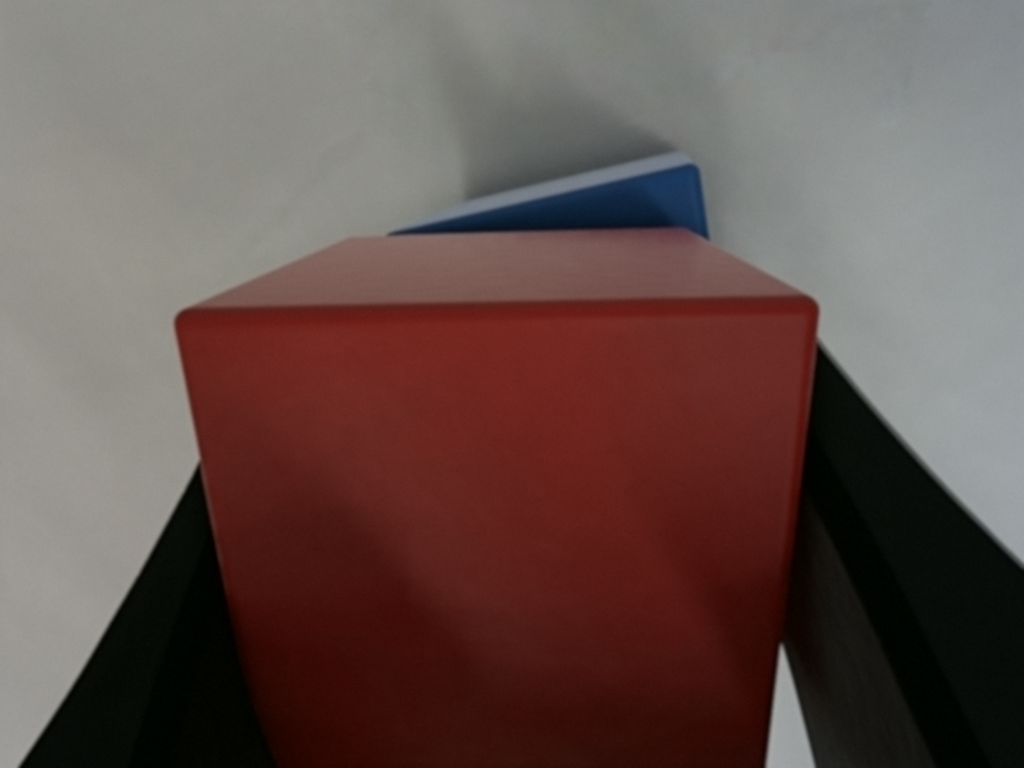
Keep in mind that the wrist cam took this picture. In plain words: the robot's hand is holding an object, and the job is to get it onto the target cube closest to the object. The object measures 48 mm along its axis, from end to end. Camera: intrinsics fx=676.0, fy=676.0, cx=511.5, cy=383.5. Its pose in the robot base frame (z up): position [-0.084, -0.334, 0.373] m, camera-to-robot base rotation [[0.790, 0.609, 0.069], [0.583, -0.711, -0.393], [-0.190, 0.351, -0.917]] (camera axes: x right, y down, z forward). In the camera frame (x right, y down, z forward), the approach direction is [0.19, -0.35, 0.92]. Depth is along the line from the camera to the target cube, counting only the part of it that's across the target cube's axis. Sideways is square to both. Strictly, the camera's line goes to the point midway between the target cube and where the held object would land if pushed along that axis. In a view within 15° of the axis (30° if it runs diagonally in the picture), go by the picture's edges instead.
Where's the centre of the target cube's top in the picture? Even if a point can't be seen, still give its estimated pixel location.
(562, 355)
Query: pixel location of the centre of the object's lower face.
(519, 387)
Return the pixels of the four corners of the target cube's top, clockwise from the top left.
(377, 235), (700, 160), (744, 474), (457, 506)
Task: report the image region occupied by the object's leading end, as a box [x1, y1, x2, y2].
[344, 226, 689, 522]
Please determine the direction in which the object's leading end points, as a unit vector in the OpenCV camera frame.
[0.05, -0.32, 0.95]
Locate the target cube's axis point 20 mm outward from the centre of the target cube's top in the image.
(544, 403)
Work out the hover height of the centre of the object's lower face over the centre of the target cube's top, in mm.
7.3 mm
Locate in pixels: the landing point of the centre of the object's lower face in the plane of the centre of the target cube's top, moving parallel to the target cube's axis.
(527, 371)
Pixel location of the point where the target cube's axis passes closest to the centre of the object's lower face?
(556, 371)
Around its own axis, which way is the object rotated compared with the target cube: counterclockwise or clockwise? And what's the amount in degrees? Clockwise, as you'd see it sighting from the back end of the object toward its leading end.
Clockwise, 11°
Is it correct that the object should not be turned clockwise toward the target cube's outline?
Yes
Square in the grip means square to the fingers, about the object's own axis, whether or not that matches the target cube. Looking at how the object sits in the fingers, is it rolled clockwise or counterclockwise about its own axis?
Clockwise
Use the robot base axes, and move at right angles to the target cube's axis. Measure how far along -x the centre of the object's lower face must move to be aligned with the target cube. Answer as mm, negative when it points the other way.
-2.8
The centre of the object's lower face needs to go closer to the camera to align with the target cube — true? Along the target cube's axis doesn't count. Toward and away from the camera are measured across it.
Yes
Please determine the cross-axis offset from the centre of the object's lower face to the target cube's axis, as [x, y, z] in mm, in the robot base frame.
[2.8, 5.7, 0.0]
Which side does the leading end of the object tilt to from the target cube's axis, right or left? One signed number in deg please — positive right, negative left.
-7
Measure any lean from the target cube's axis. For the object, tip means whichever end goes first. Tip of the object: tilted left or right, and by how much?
Left by 7°
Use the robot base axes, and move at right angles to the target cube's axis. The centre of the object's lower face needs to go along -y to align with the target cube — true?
No
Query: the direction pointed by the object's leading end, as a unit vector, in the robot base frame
[-0.09, -0.12, -0.99]
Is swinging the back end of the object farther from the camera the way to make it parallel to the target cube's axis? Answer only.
Yes
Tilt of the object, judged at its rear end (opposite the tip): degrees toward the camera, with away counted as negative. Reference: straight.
5°
